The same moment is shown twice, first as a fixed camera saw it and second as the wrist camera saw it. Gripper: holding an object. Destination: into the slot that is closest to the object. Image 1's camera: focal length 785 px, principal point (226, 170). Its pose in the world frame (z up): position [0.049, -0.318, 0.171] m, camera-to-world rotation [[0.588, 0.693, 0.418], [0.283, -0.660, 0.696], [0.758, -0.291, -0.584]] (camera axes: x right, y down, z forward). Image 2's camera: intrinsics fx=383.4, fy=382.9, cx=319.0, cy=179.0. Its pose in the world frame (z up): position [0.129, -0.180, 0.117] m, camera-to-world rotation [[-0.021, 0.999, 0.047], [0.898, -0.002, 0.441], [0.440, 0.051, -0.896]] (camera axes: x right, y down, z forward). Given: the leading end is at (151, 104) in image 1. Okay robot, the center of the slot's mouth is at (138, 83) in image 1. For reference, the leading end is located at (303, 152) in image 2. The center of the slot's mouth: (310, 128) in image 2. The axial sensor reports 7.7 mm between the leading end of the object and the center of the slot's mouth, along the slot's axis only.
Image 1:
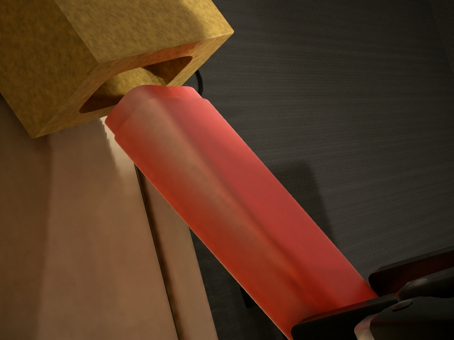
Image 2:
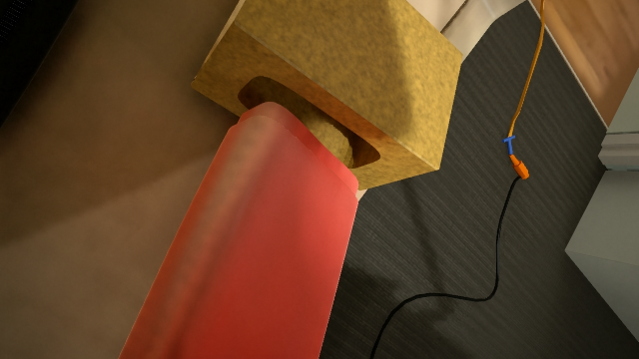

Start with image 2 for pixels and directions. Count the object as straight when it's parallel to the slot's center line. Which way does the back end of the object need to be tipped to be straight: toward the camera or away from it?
The back end needs to be tipped away from the camera.

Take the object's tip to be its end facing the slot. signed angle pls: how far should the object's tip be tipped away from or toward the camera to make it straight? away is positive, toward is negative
-9°

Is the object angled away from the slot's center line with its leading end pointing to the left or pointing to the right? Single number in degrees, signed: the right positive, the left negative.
-1

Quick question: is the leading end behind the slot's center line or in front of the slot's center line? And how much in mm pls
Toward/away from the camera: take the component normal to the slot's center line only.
2.2 mm behind

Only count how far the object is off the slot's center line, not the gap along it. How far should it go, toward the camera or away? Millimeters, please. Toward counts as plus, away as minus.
+2.2 mm

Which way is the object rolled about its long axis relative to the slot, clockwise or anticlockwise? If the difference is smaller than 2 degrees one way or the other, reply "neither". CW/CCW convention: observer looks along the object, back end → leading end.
Clockwise

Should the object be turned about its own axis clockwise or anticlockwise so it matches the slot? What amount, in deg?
13 degrees anticlockwise

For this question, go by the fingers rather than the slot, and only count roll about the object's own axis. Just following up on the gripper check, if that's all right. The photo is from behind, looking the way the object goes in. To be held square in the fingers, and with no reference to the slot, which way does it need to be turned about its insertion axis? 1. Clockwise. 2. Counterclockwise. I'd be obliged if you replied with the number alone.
2

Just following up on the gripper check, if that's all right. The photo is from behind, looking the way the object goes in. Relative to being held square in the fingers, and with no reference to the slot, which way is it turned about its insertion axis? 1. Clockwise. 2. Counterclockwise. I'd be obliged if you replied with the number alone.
1
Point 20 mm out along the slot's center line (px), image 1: (173, 133)
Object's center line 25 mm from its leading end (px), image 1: (200, 160)
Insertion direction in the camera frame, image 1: [-0.58, -0.81, 0.12]
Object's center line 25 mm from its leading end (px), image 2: (277, 223)
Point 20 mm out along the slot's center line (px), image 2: (288, 184)
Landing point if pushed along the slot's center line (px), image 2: (310, 132)
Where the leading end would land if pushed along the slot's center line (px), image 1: (138, 86)

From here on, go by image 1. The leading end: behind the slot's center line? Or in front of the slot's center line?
Behind
